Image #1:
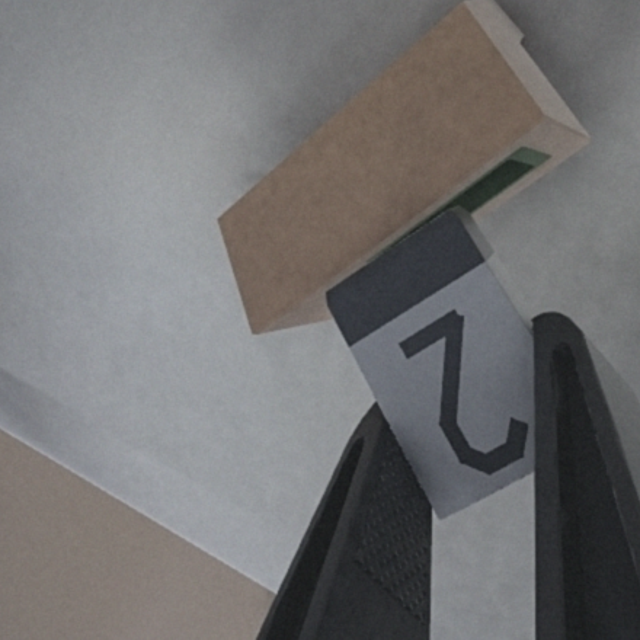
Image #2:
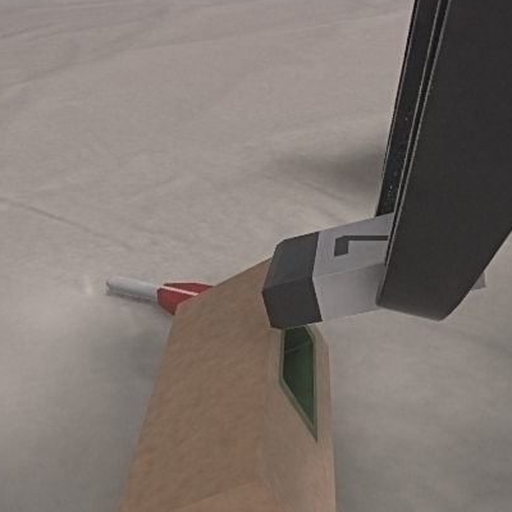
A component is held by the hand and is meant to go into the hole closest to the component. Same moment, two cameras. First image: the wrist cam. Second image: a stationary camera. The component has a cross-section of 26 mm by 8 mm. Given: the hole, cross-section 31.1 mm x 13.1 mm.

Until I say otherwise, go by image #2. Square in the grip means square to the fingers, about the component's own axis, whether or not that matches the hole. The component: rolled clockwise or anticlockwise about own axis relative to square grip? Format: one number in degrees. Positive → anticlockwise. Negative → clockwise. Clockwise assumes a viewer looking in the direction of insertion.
-7

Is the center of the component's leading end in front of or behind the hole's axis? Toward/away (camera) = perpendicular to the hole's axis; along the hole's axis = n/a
in front

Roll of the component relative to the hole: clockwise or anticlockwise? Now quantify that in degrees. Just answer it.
clockwise, 8°

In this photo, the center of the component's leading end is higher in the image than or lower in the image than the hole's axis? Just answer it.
higher

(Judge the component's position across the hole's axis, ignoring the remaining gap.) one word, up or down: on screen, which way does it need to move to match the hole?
down

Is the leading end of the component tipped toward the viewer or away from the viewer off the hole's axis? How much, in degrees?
toward, 4°

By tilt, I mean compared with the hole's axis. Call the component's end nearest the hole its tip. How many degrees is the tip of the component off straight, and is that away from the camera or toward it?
4°, toward the camera
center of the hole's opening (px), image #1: (459, 209)
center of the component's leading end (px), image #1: (392, 248)
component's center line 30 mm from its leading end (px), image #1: (499, 432)
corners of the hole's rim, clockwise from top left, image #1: (381, 252), (509, 158), (535, 165), (417, 250)
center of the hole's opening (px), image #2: (299, 357)
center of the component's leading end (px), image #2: (273, 284)
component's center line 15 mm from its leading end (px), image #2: (354, 265)
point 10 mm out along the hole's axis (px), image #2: (343, 338)
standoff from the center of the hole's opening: 4.6 mm
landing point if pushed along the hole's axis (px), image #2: (251, 294)
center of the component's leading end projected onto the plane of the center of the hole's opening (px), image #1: (380, 222)

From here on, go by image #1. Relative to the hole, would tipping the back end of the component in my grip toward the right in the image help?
No

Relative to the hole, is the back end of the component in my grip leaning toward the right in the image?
Yes
